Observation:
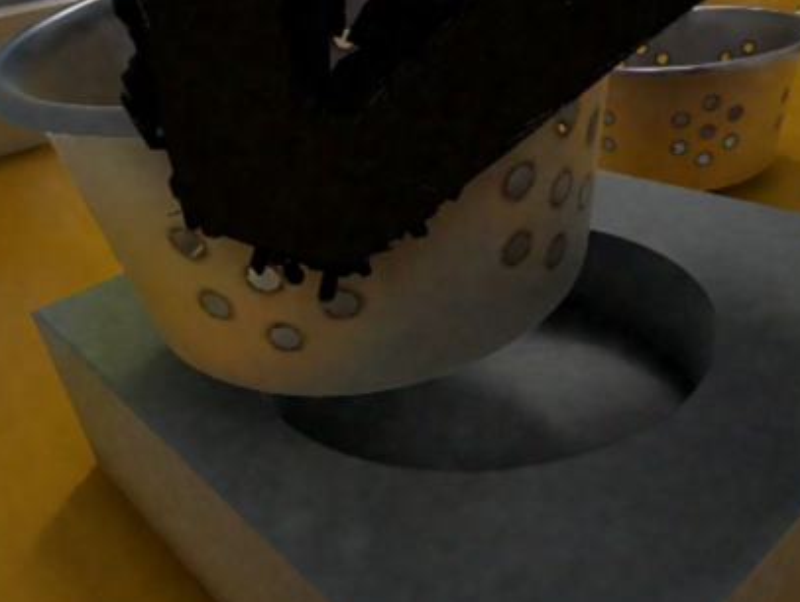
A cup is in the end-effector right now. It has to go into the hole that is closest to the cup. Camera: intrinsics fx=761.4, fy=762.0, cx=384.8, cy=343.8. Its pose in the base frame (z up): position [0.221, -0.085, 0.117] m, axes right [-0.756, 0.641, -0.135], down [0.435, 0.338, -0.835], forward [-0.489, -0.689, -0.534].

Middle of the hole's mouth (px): (474, 316)
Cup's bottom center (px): (367, 262)
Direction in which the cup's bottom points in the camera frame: [0.15, 0.79, 0.60]
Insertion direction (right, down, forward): [0.13, 0.83, 0.53]
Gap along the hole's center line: 9 mm
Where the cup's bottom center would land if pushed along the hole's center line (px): (375, 314)
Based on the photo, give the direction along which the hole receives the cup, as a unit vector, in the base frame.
[0.00, 0.00, -1.00]
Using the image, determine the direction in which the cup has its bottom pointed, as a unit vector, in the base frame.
[-0.07, -0.05, -1.00]
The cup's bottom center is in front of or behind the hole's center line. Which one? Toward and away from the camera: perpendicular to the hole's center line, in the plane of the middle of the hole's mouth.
Behind
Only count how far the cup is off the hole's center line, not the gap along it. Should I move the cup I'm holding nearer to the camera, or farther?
I should move it nearer.
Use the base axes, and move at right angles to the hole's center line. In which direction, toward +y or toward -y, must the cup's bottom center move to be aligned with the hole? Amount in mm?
+y, 12 mm
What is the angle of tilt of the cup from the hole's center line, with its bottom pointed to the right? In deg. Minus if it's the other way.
1.1
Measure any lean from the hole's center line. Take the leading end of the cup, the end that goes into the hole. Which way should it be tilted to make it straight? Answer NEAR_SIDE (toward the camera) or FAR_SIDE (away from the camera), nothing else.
NEAR_SIDE
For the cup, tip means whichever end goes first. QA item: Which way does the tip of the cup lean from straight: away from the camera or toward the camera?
The tip leans 4.6° away from the camera.
